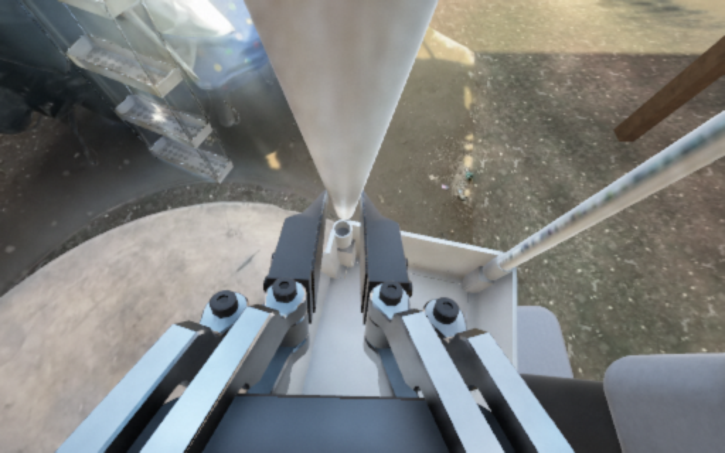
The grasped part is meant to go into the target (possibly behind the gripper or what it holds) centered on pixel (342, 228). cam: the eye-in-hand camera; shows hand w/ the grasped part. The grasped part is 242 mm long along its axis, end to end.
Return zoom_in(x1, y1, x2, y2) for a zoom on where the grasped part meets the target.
zoom_in(260, 160, 410, 310)
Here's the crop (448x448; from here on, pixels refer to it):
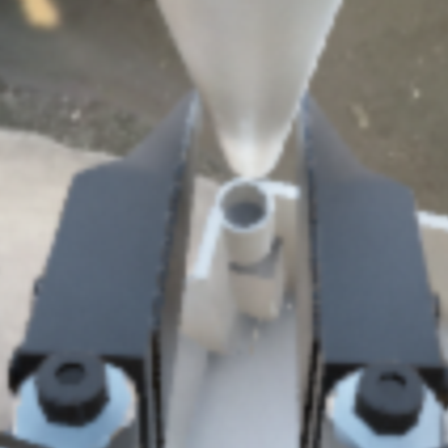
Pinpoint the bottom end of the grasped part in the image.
(252, 152)
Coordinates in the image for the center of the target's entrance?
(244, 205)
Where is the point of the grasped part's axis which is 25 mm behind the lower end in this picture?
(251, 144)
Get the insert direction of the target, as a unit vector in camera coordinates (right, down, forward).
[-0.05, 0.40, 0.92]
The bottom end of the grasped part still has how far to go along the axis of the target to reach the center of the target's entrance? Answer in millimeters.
Unclear from this far: roughly 31 to 60 mm. A closer look would settle it.
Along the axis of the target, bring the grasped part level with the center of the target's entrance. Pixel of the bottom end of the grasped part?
(252, 204)
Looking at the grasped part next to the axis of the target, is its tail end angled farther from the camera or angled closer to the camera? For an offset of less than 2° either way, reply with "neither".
closer
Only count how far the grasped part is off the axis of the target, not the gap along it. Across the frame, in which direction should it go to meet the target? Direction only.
left
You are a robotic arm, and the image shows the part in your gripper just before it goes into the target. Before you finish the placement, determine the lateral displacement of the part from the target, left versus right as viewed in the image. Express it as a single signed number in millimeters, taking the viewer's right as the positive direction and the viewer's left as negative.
+2.5 mm
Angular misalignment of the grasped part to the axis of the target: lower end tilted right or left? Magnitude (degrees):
0.3° right
